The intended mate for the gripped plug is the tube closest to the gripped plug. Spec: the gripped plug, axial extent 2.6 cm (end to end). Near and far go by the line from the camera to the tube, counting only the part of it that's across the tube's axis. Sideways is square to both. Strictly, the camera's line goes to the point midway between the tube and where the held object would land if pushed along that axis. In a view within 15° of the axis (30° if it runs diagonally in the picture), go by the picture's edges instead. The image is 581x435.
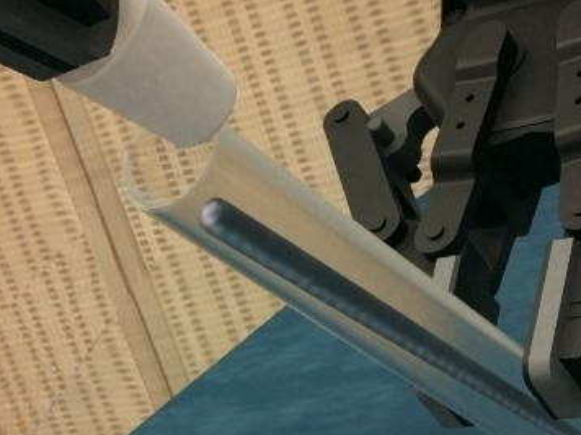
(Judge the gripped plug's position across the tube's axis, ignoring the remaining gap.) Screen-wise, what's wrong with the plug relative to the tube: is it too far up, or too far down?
It's too far up on the screen.
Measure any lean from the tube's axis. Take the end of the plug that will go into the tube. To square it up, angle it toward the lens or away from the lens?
Away from the lens
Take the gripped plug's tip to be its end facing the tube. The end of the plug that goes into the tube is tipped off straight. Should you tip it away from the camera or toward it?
away
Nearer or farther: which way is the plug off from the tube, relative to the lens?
Nearer
